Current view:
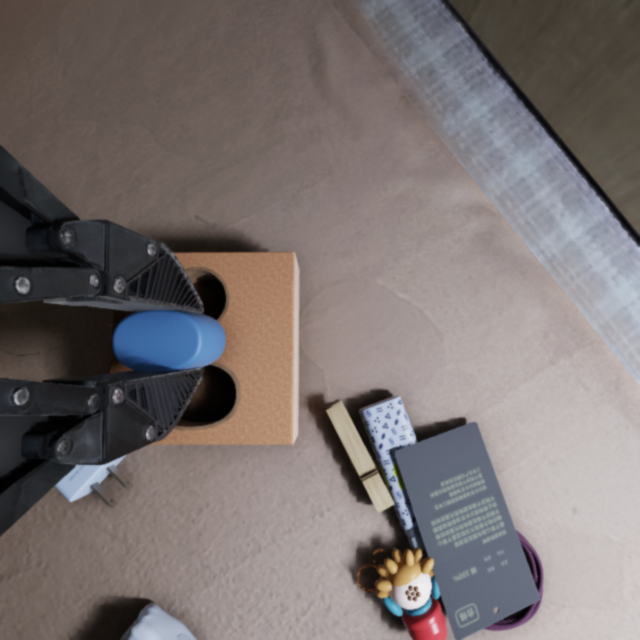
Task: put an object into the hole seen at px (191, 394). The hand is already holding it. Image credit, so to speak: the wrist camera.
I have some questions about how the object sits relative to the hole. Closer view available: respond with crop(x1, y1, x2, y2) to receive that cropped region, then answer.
crop(10, 180, 310, 480)
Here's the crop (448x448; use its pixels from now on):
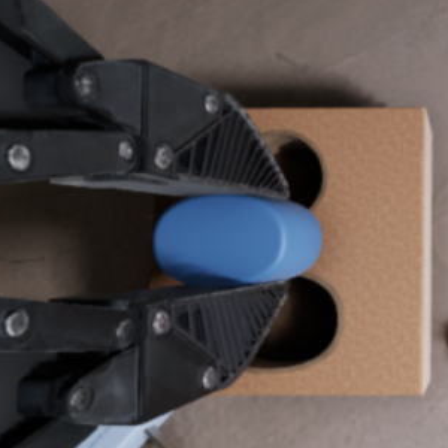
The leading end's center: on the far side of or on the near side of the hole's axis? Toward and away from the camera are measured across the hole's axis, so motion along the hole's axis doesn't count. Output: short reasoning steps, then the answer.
Leading end at [261, 240], hole at [271, 320]
Gap along the axis ≈ 4.8 mm
Pushed straight in, it lands at [266, 241]
Its miss has a component of 14.7 px to the far side
Scale that way ≈ 2.91 px/mm
Offset = 14.7 / 2.91 = 5.1 mm
Final answer: far side
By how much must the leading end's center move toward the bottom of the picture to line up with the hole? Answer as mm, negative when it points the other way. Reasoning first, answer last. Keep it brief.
Leading end at [261, 240], hole at [271, 320]
Gap along the axis ≈ 4.8 mm
Pushed straight in, it lands at [266, 241]
Its miss has a component of 78.8 px toward the top of the picture
Scale that way ≈ 2.96 px/mm
Offset = 78.8 / 2.96 = 26.6 mm
Final answer: 26.6
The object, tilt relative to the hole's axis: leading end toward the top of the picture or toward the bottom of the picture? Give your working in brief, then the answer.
Leading end at [261, 240]
30 mm back along its center line: [223, 240]
If it were straight, that would be at [225, 230]
The difference has a component of 9.7 px toward the bottom of the picture
At about 3.48 px/mm, that's 9.7 / 3.48 = 2.8 mm
Its tail end leans asin(2.8 / 30) = 5° that way, so its leading end points toward the top of the picture
Final answer: up
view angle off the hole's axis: 18°
